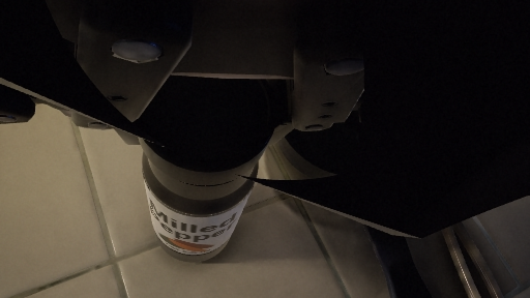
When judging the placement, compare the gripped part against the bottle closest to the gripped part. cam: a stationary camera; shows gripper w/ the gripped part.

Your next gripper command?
Swing the gripped part's tail end 4° away from the camera, pivoting on its leading end. Shift the gripped part 2.5 mm toward the camera. Then push it straight on.
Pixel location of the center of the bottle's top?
[205, 132]
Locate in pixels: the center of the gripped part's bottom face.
[205, 123]
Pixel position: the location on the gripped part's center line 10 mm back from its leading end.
[207, 109]
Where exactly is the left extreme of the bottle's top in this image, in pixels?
[145, 125]
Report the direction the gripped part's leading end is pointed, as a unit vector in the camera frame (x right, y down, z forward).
[-0.20, 0.40, 0.89]
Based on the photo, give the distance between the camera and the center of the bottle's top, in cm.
13.2 cm
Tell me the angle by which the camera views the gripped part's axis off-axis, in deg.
28
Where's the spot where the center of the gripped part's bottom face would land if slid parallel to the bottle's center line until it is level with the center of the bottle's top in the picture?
[204, 126]
